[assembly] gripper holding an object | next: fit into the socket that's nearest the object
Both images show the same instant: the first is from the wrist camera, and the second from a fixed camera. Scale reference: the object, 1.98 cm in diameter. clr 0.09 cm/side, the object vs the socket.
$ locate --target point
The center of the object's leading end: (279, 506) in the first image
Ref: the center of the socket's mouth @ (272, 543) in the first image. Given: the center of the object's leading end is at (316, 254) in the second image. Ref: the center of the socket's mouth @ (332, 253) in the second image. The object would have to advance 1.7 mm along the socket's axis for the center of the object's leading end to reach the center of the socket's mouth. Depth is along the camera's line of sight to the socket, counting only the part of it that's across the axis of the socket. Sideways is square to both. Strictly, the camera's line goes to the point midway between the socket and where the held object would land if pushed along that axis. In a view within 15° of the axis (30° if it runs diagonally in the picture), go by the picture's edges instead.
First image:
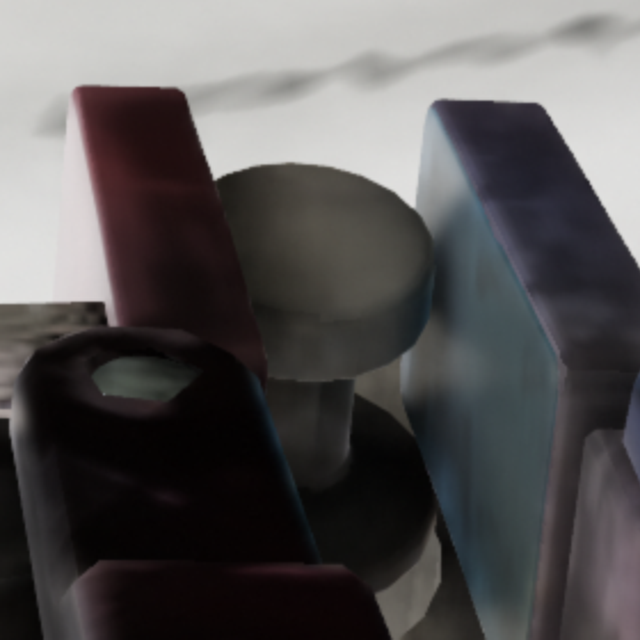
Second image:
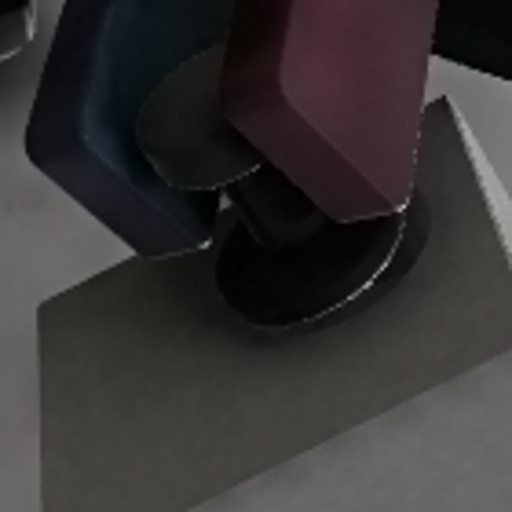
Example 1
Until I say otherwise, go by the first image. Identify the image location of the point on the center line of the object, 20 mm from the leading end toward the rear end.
(302, 260)

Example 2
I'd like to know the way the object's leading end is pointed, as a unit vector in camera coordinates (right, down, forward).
[-0.01, 0.86, 0.50]

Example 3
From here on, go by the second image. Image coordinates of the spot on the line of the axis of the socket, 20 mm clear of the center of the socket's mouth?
(236, 106)

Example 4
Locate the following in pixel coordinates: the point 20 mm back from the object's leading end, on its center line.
(217, 108)

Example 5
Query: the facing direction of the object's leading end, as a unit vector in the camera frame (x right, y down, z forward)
[0.46, 0.73, 0.51]

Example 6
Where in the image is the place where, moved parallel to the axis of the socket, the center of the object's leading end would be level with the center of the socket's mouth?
(323, 266)

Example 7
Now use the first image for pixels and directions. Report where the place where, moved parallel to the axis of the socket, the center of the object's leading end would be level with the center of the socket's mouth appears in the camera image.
(277, 525)

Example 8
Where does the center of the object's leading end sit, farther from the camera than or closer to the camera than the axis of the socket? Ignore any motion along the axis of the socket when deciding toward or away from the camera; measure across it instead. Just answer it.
Farther

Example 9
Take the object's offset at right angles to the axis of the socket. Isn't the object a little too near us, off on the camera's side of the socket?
No

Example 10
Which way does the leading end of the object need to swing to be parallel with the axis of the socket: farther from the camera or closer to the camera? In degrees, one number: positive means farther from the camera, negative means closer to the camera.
1

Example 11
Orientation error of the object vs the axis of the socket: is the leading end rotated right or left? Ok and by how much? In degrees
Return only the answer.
0 degrees

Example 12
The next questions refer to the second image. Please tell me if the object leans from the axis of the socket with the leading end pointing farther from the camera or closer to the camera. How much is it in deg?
Farther, 1 degree

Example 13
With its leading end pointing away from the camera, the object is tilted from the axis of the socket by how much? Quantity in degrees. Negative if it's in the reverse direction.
1
